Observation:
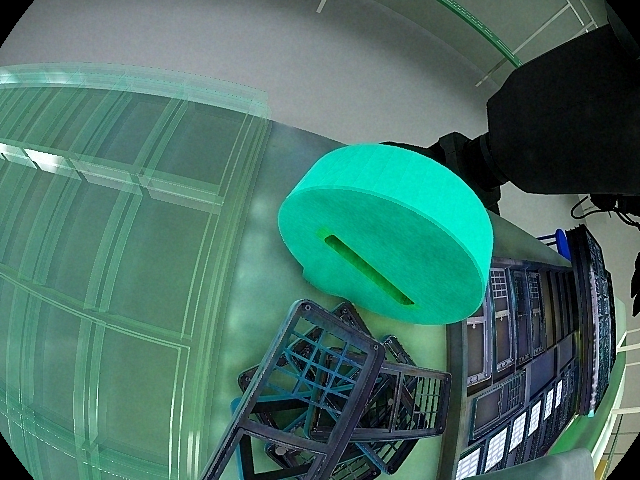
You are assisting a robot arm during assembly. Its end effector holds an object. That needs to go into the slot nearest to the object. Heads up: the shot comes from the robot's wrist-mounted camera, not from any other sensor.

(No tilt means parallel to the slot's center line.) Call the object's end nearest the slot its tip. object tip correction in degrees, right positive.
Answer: 5
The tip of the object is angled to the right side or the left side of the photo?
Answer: It is angled to the left side.
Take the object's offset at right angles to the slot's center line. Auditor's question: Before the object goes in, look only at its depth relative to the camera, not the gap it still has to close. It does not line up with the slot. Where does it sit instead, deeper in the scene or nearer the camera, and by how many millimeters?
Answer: Deeper in the scene, 5.2 mm
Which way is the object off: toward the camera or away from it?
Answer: Away from the camera, 5.2 mm.
